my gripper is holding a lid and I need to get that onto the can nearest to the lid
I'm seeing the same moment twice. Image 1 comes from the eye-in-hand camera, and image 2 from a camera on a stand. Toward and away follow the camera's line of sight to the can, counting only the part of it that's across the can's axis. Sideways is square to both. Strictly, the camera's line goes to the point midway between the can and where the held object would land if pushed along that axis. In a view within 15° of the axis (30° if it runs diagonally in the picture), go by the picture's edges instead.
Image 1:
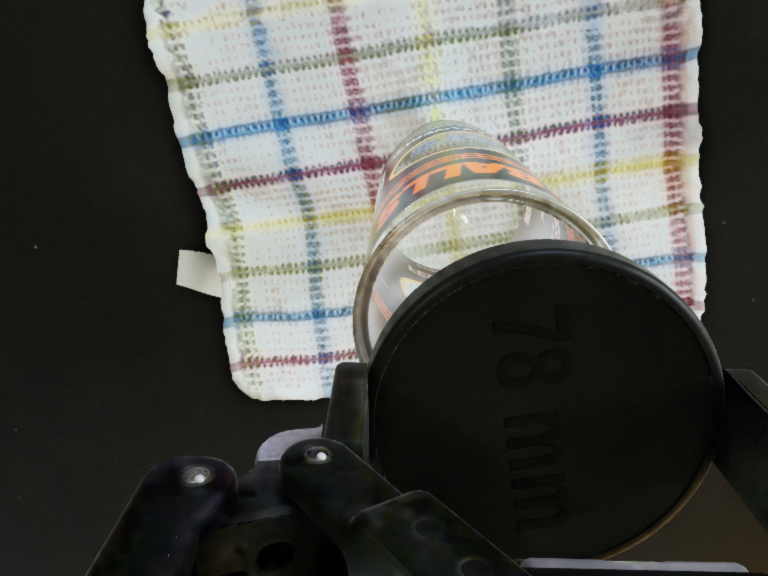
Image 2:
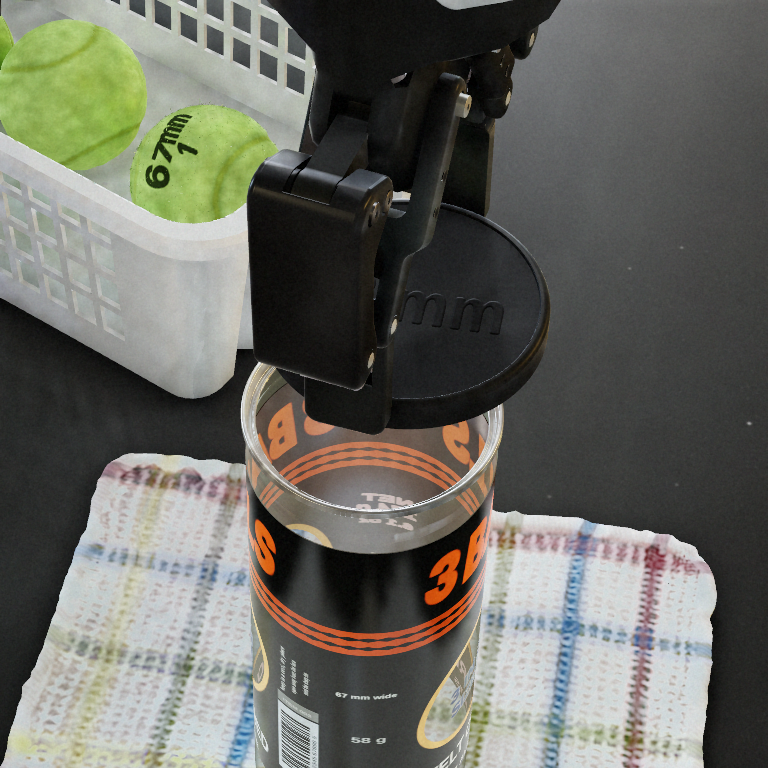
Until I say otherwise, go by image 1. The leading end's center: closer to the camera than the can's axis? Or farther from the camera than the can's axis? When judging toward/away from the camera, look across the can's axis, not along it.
farther

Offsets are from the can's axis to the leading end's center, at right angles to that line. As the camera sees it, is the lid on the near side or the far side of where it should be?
the far side

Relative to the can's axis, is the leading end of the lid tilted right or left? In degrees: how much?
left, 0.5°
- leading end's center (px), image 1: (534, 405)
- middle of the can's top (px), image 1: (490, 325)
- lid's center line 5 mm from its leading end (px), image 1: (538, 416)
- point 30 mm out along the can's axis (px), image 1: (505, 374)
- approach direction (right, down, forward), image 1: [0.02, -0.32, 0.95]
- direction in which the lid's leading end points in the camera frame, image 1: [0.02, -0.32, 0.95]
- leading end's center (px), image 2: (404, 320)
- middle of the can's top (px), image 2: (372, 409)
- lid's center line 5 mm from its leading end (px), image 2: (405, 308)
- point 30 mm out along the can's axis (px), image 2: (375, 338)
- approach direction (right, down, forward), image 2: [-0.03, 0.66, 0.75]
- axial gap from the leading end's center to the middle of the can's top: 33 mm
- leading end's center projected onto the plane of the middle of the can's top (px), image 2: (400, 399)
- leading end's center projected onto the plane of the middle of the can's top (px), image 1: (512, 347)
